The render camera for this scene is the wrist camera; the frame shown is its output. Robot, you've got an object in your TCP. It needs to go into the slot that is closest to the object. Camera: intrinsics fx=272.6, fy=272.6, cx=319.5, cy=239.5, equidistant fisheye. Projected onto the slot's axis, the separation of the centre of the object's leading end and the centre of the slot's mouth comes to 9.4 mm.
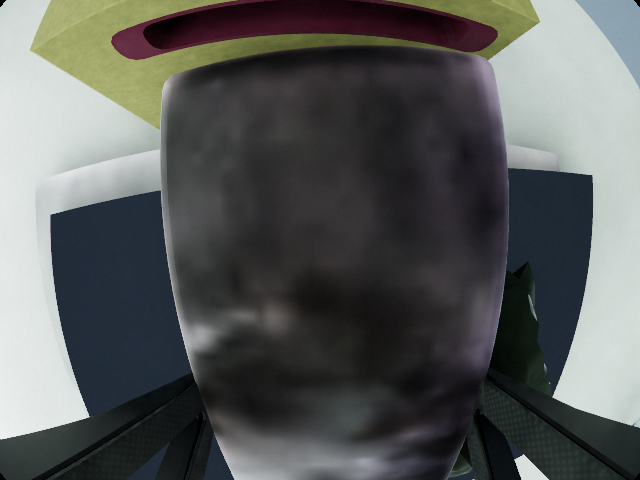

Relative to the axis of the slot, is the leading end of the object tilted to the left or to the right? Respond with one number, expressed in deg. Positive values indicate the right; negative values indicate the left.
1
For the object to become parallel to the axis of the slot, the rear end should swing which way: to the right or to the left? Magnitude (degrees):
1° right
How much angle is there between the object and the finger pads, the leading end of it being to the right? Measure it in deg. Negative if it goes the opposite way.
0
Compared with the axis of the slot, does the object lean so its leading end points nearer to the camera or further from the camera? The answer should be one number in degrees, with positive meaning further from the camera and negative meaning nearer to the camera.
-4
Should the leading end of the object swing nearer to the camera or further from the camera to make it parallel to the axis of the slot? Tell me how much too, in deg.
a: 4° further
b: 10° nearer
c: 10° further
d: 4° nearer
a
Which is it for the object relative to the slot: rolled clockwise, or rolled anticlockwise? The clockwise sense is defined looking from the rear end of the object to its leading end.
Anticlockwise
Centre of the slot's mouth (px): [311, 15]
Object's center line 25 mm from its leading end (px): [330, 161]
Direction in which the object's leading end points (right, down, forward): [-0.05, -0.99, -0.15]
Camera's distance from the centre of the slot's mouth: 6.7 cm
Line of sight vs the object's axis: 59°
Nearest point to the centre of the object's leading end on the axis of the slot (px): [313, 46]
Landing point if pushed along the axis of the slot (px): [321, 19]
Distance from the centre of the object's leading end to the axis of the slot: 3 mm
